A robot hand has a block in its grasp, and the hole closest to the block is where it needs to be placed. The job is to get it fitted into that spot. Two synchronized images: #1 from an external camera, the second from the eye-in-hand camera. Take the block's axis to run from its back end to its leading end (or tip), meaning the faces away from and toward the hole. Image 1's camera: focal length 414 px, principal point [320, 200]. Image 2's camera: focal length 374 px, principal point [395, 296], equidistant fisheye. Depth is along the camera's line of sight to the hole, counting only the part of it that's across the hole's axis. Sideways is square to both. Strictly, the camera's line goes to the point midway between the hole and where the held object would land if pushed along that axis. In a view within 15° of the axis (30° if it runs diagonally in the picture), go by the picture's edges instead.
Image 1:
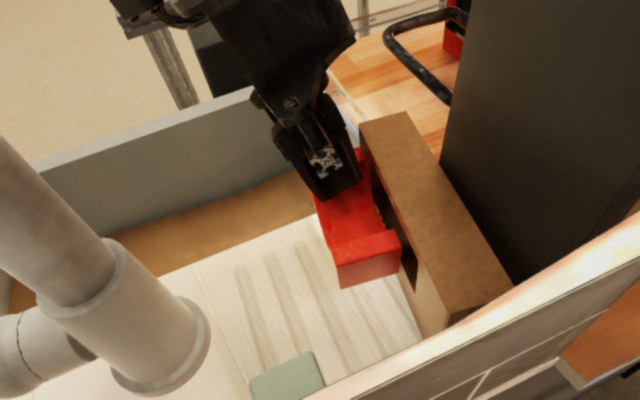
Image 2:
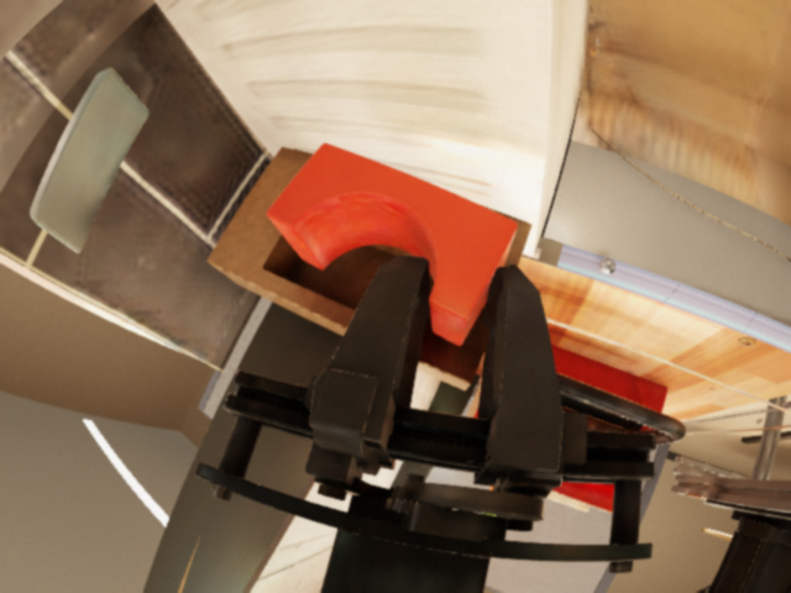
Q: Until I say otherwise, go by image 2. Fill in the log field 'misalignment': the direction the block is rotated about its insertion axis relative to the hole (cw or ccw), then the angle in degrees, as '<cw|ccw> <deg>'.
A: cw 6
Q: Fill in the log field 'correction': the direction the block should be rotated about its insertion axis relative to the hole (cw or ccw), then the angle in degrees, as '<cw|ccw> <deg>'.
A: ccw 6
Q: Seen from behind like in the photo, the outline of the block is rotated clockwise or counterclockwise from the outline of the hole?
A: clockwise
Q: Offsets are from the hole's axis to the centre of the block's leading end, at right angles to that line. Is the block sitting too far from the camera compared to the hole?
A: No
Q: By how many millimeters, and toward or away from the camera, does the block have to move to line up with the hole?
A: 7.1 mm away from the camera.
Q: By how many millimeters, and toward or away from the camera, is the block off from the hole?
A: 7.1 mm toward the camera.
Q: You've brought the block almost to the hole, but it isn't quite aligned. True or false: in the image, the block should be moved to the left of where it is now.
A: True
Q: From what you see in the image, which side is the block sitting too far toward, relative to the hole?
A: The right
